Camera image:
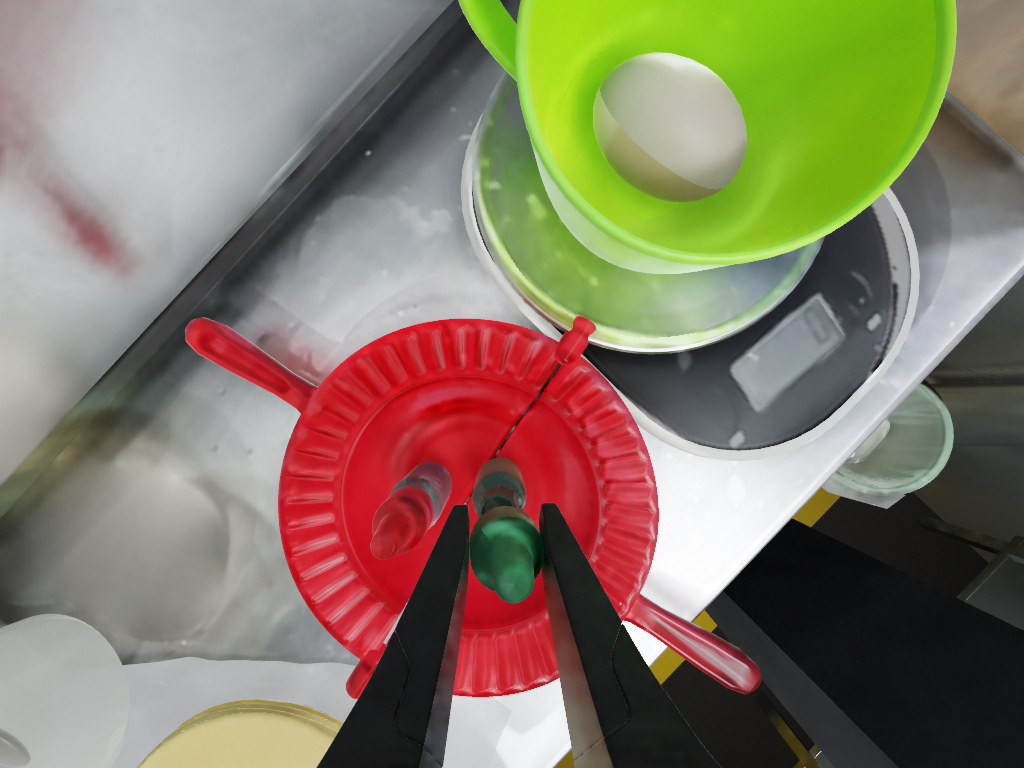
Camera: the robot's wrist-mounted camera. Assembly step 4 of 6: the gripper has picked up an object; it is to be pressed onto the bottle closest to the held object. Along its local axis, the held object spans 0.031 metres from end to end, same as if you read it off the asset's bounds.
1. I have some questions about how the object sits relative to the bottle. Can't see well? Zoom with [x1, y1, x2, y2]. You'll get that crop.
[400, 420, 600, 620]
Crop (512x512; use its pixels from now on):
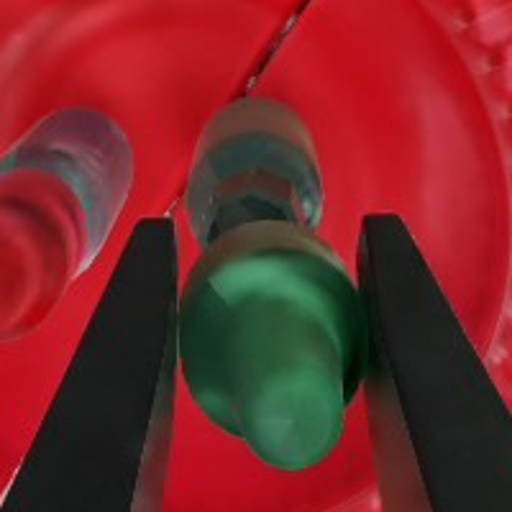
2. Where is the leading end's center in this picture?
(266, 306)
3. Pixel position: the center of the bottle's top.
(249, 239)
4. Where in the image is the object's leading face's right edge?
(354, 318)
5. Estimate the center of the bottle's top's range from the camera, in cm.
15.6 cm
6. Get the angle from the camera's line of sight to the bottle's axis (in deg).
18.1°
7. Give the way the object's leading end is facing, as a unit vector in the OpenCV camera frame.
[-0.05, 0.09, 0.99]
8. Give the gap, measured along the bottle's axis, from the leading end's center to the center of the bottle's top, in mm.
31.2 mm
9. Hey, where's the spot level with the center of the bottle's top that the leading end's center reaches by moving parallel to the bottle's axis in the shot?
(275, 223)
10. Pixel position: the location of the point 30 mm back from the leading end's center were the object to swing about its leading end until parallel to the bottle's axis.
(252, 442)
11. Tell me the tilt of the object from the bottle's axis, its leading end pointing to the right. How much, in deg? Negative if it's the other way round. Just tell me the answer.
-3.2
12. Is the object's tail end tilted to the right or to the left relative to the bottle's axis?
right
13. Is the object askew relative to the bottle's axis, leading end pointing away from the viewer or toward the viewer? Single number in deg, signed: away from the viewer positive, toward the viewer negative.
5.3
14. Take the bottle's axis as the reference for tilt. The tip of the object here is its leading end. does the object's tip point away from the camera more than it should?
yes
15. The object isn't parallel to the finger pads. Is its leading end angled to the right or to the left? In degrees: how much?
right, 0.2°
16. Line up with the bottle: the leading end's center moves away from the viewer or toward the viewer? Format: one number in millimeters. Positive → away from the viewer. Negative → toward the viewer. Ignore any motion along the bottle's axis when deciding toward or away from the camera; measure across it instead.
2.8
